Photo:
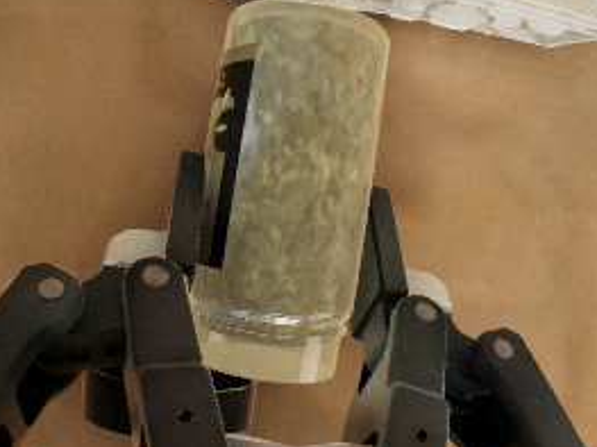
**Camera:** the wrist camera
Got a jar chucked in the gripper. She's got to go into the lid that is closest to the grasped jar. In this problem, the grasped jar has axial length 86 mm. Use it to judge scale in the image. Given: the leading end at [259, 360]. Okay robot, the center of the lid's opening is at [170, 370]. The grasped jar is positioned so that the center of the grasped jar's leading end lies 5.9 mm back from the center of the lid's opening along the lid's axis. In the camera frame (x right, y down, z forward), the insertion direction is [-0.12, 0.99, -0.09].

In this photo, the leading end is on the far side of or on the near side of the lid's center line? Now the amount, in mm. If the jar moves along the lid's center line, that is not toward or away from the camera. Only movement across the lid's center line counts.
Unclear from this view: somewhere between 10.0 mm to the near side and 3.0 mm to the far side. I'd look again from closer, or from another side.

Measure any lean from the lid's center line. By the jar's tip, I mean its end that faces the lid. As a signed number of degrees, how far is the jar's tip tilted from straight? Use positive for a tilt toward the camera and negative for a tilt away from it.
-4°

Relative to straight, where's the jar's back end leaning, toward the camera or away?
It's leaning toward the camera.

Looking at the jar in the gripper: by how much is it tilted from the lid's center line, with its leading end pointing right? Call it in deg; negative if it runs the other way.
-1
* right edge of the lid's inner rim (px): [252, 380]
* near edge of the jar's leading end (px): [263, 380]
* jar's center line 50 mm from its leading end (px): [289, 162]
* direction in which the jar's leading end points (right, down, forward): [-0.15, 0.99, -0.02]
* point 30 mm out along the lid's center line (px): [184, 255]
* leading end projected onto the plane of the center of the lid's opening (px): [256, 383]
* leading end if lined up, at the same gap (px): [173, 348]
